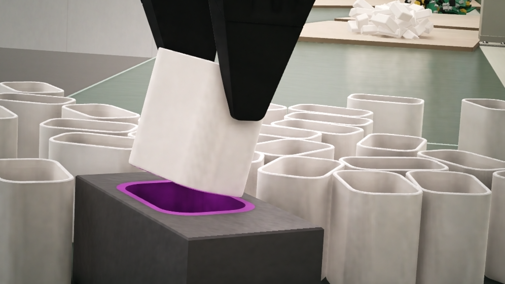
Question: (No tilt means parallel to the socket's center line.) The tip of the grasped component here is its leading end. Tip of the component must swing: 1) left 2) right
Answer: 2

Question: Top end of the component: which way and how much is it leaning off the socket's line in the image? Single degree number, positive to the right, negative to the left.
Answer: 12°

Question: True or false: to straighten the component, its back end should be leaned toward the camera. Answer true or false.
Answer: true

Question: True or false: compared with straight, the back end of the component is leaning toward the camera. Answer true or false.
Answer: false
